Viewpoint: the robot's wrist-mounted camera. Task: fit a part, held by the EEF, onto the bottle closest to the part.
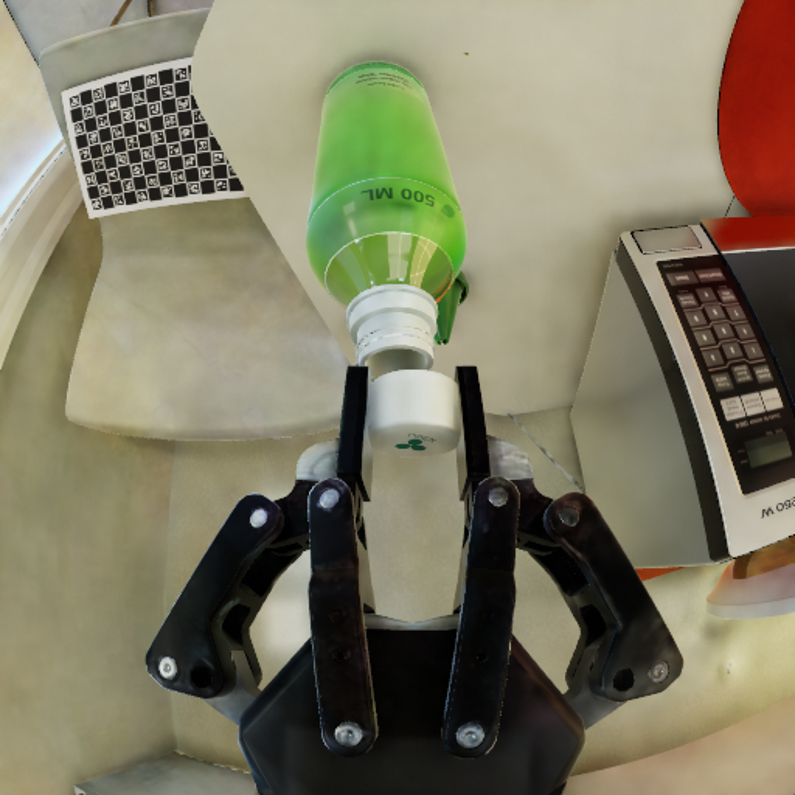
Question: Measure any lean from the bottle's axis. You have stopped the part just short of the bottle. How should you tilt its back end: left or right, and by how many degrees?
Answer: Right, 5°
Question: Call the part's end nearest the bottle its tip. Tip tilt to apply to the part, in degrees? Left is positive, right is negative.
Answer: +5°
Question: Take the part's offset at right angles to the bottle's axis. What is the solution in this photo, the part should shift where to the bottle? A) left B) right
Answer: A
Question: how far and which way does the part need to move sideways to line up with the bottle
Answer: 5.0 mm left
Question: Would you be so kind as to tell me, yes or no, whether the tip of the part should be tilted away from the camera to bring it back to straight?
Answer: No
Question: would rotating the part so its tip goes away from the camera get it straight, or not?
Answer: no
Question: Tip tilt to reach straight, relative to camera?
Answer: 3° toward the camera.
